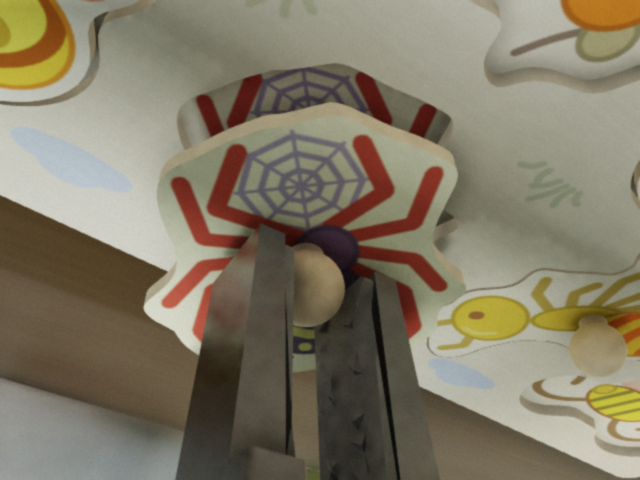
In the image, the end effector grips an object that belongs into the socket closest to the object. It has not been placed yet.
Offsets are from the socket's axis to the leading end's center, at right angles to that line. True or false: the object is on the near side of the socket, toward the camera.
True

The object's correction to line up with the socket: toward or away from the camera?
Away

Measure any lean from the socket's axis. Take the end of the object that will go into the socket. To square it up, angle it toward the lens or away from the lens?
Toward the lens

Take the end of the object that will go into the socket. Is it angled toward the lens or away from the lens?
Away from the lens

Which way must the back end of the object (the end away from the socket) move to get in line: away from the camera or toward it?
Away from the camera

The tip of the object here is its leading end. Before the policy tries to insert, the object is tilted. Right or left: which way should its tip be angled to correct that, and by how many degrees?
Right, 5.7 degrees

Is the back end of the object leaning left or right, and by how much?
Right, 5.7°
